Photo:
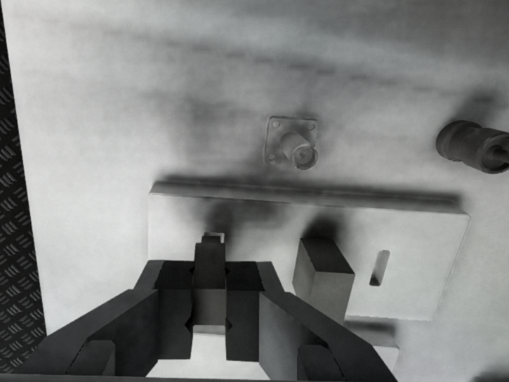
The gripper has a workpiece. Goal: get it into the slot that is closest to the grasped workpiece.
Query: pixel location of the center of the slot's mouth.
(212, 254)
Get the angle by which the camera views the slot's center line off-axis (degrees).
41°
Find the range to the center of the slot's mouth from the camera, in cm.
10.9 cm
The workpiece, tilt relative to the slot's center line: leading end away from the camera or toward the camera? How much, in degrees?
Away, 16°
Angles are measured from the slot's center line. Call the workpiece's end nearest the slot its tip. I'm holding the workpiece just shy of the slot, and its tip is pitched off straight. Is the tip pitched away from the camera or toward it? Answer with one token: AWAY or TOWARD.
AWAY
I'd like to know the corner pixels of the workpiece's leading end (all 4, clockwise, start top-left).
(202, 235), (220, 235), (220, 286), (202, 285)
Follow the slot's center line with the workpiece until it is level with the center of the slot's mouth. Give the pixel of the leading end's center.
(211, 254)
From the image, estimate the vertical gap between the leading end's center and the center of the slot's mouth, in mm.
3 mm
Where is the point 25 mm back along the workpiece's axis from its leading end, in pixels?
(209, 305)
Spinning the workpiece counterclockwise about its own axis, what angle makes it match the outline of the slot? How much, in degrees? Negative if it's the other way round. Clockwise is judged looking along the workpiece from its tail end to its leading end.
-4
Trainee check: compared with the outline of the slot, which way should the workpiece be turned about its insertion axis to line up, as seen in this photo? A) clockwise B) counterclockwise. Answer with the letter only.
A
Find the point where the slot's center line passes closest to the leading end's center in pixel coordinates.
(212, 261)
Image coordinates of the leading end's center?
(211, 260)
